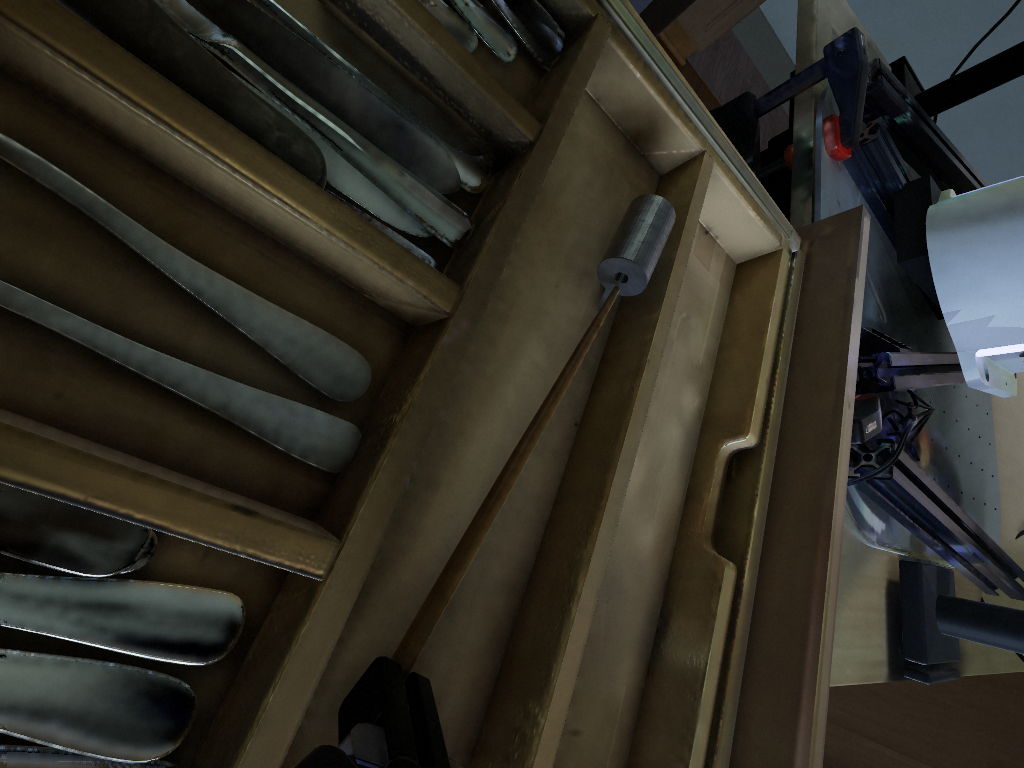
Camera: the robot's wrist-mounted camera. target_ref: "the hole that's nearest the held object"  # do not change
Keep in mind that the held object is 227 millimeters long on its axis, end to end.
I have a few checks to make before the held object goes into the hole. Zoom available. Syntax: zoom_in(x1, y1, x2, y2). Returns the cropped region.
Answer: zoom_in(570, 240, 670, 340)
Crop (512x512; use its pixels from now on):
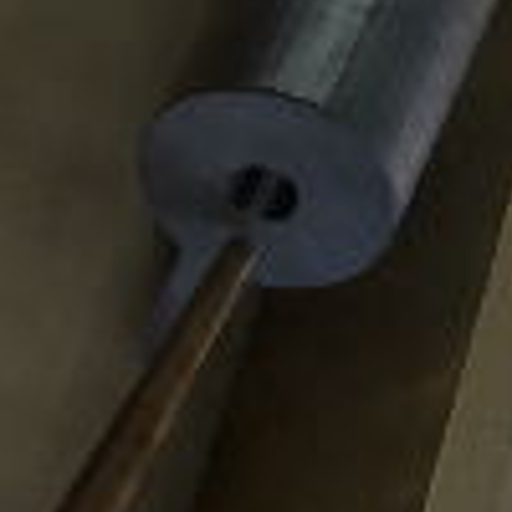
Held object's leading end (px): (242, 243)
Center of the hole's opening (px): (262, 193)
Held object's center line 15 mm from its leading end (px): (181, 351)
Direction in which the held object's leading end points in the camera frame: [0.48, -0.77, 0.42]
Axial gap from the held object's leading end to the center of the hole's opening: 0.0033 m
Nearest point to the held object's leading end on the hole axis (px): (250, 217)
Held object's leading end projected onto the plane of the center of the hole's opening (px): (253, 219)
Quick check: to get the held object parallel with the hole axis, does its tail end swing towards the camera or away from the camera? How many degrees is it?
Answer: 1° away
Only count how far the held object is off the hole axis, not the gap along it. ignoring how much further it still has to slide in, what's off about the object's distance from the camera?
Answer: it's too far
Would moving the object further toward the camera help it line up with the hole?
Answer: Yes
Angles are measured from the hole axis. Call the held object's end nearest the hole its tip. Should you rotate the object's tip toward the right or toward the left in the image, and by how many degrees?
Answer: Toward the left, 3°
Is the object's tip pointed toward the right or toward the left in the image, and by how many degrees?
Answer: Toward the right, 3°
